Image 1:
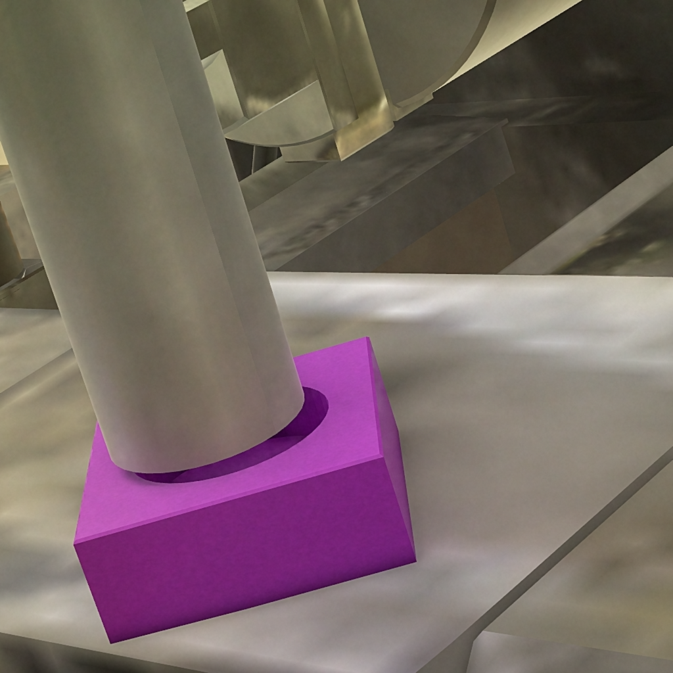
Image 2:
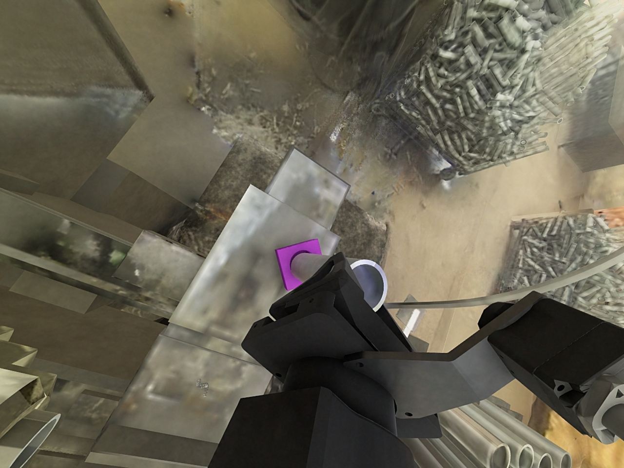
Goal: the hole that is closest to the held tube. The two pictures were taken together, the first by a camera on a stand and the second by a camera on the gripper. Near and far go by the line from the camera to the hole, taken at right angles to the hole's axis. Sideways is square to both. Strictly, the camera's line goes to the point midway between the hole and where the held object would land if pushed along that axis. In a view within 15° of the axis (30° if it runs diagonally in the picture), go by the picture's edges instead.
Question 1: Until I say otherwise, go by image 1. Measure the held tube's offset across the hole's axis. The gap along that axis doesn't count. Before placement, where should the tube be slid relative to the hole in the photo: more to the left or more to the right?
It should be slid more to the right.
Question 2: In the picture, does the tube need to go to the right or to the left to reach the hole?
It needs to go to the right.
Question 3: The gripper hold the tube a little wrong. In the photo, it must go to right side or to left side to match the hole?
Right side
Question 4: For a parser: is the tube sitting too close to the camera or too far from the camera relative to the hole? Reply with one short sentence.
It is too far from the camera.
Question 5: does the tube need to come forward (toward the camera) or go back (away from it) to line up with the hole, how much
forward, 1 mm
